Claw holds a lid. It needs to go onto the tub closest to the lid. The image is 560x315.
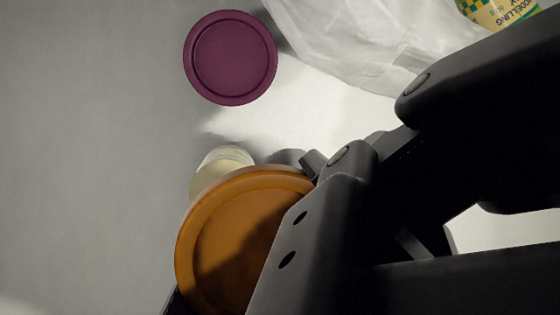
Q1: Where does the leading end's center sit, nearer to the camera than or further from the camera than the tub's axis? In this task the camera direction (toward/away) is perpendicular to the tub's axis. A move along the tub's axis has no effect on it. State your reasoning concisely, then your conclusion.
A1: Leading end at [266, 249], tub at [225, 194]
Gap along the axis ≈ 124.2 mm
Pushed straight on, it lands at [256, 147]
Its miss has a component of 47.8 px nearer to the camera
Scale that way ≈ 1.64 px/mm
Offset = 47.8 / 1.64 = 29.1 mm
Final answer: nearer
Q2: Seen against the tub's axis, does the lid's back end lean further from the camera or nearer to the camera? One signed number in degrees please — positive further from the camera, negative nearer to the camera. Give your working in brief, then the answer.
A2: If it were straight, the lid would be seen about 28° from end-on
It's seen about 27° from end-on
Its back end leans 28 - 27 = 1° nearer to the camera, so its leading end points further from the camera
Final answer: -1
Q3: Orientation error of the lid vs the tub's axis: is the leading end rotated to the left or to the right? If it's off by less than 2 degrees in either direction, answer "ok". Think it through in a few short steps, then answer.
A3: Leading end at [266, 249]
10 mm back along its center line: [271, 266]
If it were straight, that would be at [268, 267]
The difference has a component of 2.5 px to the right
At about 3.78 px/mm, that's 2.5 / 3.78 = 0.7 mm
Its back end leans asin(0.7 / 10) = 4° that way, so its leading end points to the left
Final answer: left
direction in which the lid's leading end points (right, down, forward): [-0.15, -0.23, 0.96]
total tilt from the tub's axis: 4 degrees
